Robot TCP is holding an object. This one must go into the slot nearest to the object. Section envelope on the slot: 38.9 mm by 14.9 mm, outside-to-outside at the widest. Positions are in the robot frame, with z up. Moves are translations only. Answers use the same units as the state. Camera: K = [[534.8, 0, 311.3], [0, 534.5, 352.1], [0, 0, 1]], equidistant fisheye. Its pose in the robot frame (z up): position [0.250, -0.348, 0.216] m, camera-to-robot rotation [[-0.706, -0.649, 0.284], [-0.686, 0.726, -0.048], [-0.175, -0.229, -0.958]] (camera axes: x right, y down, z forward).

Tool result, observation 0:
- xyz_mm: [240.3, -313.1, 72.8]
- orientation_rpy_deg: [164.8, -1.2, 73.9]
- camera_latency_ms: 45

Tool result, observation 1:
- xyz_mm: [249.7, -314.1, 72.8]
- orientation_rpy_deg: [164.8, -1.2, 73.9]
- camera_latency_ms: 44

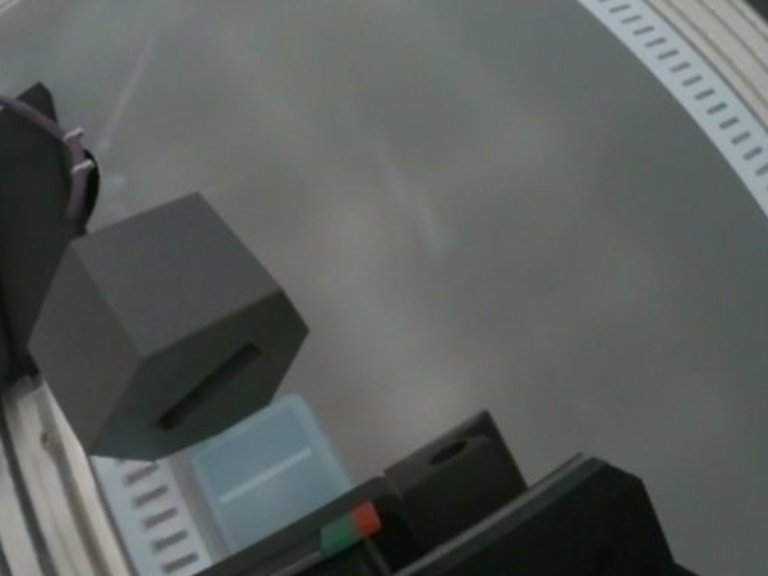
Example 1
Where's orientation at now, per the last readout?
[164.8, -1.2, 73.9]

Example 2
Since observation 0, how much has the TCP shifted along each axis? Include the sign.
[9.4, -1.0, 0.0]
